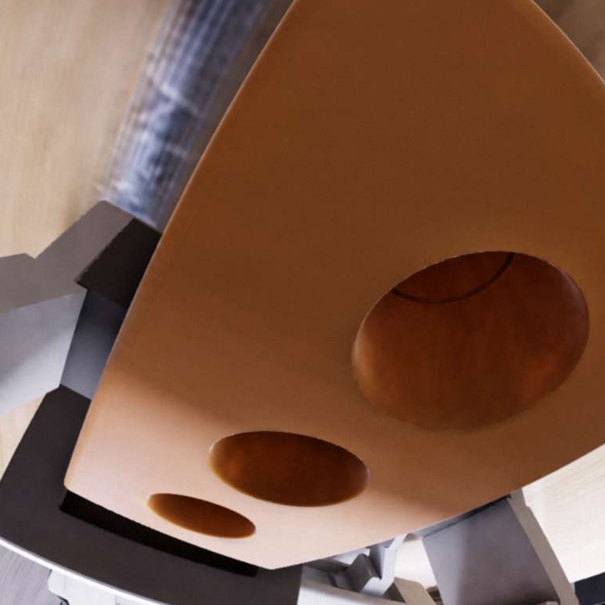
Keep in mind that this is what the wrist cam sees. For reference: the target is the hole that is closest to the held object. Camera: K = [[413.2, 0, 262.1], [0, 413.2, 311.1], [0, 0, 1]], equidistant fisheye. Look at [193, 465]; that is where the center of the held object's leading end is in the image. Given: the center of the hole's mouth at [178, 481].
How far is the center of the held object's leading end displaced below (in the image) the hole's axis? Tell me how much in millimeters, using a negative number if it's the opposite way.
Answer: 0

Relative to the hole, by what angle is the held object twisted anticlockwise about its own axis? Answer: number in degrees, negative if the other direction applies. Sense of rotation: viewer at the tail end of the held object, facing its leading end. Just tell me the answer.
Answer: -1

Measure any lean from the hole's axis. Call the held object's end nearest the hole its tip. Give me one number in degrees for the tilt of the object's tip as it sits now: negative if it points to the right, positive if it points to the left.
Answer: +5°
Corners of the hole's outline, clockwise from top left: [112, 384], [280, 452], [256, 578], [55, 508]
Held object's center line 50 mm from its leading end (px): [313, 364]
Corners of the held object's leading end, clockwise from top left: [126, 359], [294, 442], [271, 571], [61, 487]
